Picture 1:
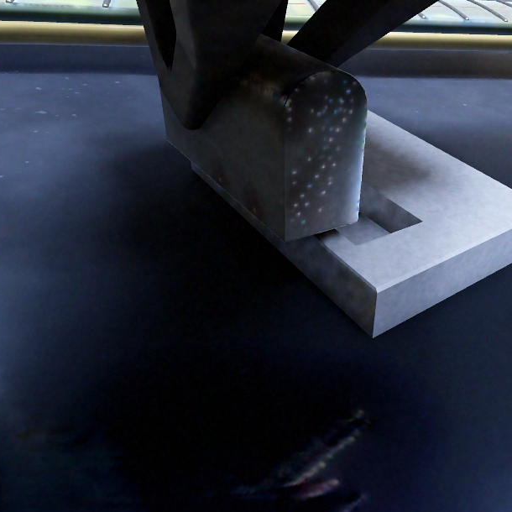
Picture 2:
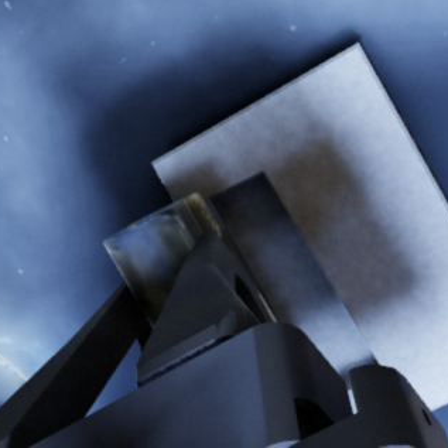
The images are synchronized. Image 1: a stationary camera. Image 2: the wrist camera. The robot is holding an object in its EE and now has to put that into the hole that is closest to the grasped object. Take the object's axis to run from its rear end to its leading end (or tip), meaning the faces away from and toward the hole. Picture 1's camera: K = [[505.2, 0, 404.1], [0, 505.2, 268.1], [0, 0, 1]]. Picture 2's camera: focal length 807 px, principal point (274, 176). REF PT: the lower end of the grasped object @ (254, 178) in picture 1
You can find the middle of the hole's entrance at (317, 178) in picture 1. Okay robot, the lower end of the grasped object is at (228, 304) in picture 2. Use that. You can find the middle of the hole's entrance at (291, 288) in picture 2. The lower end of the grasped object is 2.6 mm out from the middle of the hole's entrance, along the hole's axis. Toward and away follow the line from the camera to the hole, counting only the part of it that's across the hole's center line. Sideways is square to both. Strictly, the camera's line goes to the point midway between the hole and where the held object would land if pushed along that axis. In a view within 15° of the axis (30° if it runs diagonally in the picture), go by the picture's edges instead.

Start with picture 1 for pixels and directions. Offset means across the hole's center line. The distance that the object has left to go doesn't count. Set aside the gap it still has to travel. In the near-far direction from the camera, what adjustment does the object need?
Move it farther from the camera.
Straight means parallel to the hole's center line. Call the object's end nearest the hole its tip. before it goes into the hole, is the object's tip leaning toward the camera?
yes
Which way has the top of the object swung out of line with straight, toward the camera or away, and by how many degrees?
Away from the camera, 2.5°
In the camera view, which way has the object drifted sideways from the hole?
To the left
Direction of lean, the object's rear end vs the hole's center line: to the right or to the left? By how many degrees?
Right, 1.6°
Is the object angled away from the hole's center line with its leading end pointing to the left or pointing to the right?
Left
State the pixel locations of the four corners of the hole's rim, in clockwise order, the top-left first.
(227, 142), (287, 129), (422, 221), (358, 247)
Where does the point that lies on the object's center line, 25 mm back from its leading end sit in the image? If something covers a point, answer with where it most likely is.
(250, 81)
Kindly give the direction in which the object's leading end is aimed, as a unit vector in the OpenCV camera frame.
[-0.13, 0.81, 0.57]
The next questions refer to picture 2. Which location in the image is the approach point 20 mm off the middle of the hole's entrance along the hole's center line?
(280, 313)
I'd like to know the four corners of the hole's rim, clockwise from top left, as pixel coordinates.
(198, 202), (265, 165), (385, 374), (317, 406)
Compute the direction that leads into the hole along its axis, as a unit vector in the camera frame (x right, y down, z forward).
[0.16, -0.17, 0.97]
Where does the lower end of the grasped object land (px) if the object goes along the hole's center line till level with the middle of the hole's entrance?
(230, 301)
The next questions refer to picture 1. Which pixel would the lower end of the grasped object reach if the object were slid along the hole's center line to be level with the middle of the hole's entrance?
(254, 186)
